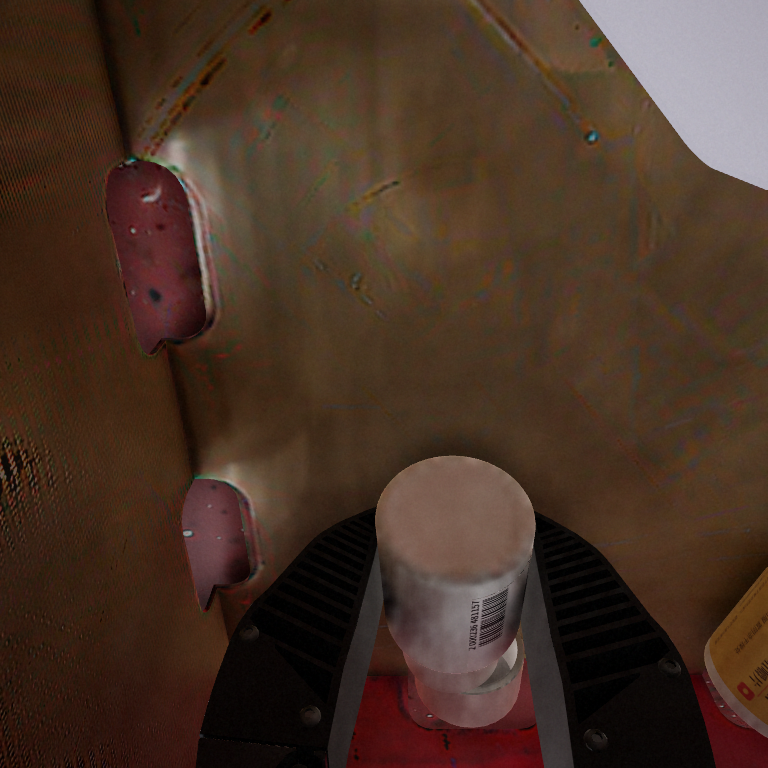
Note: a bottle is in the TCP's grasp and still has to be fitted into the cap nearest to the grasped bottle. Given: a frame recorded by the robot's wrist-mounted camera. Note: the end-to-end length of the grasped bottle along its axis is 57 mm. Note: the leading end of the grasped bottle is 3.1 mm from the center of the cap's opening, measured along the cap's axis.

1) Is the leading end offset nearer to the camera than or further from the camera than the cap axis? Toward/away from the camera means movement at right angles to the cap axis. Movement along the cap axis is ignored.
Nearer

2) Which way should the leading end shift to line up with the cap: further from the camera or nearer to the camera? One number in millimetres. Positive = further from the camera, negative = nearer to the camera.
3

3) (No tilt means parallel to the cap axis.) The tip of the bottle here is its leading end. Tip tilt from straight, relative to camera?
12° away from the camera.

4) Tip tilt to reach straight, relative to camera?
12° toward the camera.

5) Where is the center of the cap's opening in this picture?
(468, 643)

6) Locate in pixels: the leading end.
(450, 643)

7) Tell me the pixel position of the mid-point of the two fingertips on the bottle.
(453, 544)

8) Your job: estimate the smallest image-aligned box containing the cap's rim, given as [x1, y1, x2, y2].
[420, 605, 517, 686]

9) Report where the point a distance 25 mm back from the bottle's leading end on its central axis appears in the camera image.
(452, 593)

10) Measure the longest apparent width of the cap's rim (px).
98 px

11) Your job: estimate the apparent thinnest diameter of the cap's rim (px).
80 px

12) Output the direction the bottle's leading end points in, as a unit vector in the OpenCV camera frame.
[0.05, 0.75, 0.66]

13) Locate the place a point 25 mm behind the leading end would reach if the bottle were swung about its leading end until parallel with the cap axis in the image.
(452, 576)

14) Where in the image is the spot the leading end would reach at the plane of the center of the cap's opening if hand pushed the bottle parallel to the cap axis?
(450, 651)
